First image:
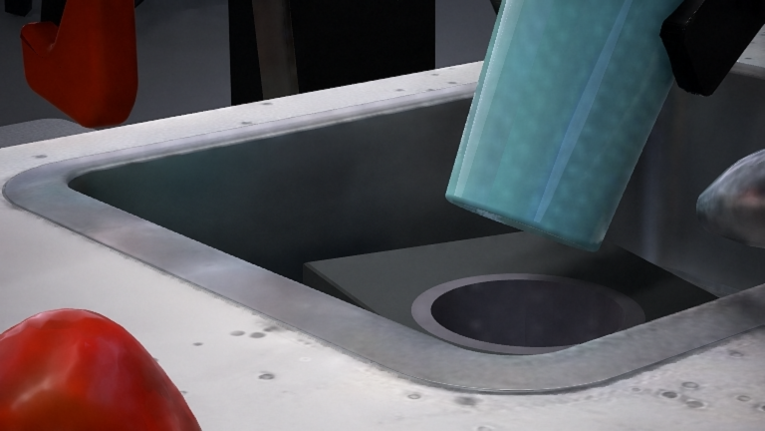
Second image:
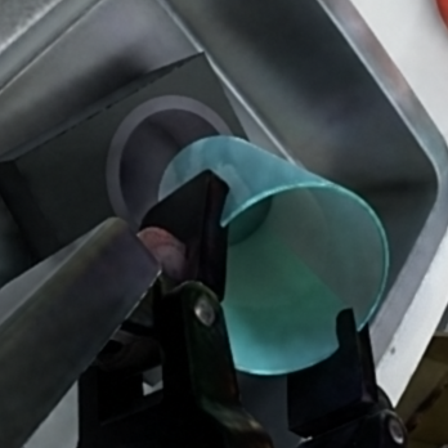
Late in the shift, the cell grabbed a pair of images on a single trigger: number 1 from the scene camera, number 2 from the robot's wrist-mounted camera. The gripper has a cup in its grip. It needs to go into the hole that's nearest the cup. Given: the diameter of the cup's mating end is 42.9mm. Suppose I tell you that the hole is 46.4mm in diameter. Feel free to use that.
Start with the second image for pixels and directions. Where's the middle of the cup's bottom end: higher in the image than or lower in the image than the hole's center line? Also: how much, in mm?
Lower, 6.7 mm
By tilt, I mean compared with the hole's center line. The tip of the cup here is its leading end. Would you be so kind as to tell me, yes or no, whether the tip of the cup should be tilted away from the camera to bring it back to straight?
No
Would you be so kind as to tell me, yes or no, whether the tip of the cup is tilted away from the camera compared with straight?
Yes
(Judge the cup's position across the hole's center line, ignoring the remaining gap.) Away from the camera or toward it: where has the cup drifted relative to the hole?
Away from it
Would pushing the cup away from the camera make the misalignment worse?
Yes
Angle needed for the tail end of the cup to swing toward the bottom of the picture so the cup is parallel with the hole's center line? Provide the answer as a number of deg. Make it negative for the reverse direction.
-18
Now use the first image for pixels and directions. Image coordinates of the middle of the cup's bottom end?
(520, 226)
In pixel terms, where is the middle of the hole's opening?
(527, 311)
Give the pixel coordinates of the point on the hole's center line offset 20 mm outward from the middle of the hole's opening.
(530, 230)
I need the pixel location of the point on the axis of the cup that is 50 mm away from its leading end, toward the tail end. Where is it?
(590, 26)
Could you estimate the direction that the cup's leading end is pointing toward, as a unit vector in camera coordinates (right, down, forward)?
[-0.34, 0.94, -0.02]
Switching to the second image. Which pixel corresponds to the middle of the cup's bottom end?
(217, 193)
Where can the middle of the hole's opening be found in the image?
(179, 175)
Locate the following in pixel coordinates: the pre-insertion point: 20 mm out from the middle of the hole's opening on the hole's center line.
(212, 173)
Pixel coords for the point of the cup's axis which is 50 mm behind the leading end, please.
(273, 256)
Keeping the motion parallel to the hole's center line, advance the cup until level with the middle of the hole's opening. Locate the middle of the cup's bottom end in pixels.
(186, 194)
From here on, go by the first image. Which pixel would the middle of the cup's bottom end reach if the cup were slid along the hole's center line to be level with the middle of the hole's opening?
(518, 301)
